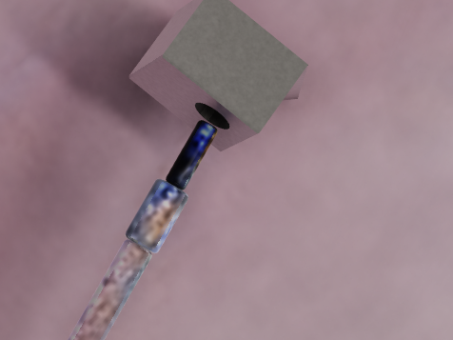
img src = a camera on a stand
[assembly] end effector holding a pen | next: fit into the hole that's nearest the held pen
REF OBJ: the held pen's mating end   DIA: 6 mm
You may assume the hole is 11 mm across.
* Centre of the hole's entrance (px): x=212, y=116
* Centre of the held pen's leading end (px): x=209, y=124
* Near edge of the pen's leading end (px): x=210, y=123
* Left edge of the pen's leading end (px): x=199, y=118
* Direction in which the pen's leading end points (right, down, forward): [0.50, -0.86, 0.07]
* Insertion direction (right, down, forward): [0.56, -0.77, 0.31]
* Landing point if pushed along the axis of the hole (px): x=211, y=120
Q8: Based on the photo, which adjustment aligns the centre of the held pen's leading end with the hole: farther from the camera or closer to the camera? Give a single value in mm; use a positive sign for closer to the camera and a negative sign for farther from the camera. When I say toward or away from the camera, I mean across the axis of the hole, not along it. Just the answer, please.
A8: 3.3
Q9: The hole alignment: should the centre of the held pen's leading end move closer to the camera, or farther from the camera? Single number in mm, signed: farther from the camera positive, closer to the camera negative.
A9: -3.3
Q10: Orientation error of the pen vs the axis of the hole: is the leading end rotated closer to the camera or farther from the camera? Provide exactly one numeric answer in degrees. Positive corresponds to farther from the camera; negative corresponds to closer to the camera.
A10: -14
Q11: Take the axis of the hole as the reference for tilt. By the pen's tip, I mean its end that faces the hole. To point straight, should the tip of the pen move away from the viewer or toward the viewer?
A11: away
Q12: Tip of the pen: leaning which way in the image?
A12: Left
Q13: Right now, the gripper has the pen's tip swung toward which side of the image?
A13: Left
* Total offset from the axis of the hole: 3.4 mm
